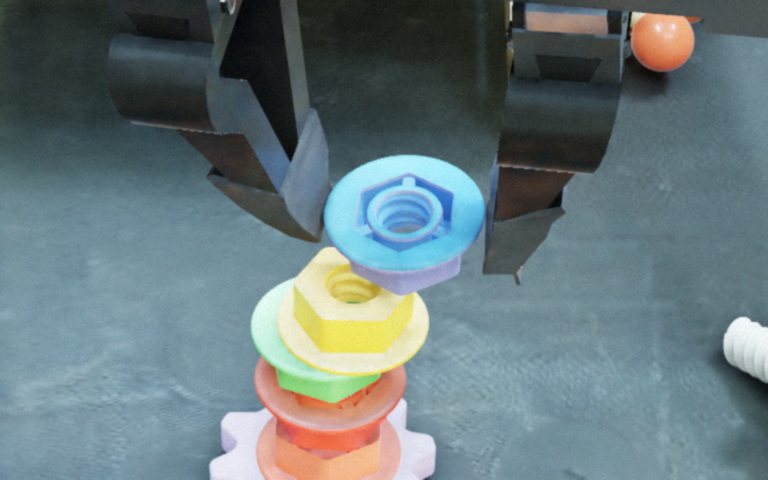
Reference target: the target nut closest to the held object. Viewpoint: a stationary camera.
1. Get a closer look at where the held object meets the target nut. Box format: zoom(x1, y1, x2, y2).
zoom(200, 80, 550, 430)
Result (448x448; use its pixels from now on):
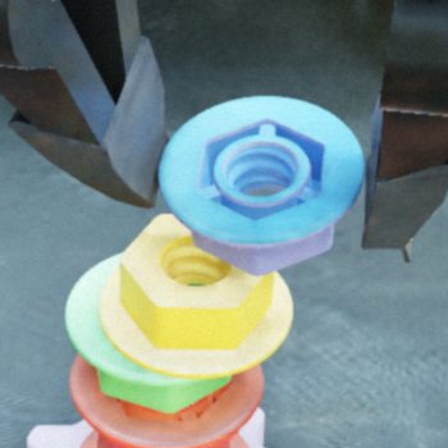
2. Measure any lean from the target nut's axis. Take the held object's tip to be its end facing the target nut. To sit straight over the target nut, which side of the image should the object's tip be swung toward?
Left
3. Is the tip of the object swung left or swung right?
It's swung right.
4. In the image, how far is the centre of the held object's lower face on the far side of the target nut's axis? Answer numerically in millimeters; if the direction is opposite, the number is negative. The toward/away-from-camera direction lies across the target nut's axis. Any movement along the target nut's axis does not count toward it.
1.4
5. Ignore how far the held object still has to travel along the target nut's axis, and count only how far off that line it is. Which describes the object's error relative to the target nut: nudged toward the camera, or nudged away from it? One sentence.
It's nudged away from the camera.
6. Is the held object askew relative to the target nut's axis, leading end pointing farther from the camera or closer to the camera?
farther
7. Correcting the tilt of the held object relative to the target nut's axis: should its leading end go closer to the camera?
yes
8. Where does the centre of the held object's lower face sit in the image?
[265, 217]
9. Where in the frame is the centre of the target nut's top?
[197, 259]
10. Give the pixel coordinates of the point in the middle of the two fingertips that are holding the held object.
[268, 218]
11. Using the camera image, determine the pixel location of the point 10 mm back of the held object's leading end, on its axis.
[262, 177]
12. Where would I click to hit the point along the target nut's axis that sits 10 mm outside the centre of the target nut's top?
[198, 216]
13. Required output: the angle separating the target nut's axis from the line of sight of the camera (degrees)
47.0
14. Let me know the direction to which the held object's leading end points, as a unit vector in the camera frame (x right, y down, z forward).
[0.06, 0.68, 0.73]
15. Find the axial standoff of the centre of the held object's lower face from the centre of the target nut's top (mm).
9.1
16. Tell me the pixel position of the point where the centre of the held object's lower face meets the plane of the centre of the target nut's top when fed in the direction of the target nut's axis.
[262, 256]
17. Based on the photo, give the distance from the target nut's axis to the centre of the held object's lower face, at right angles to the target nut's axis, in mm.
11.5
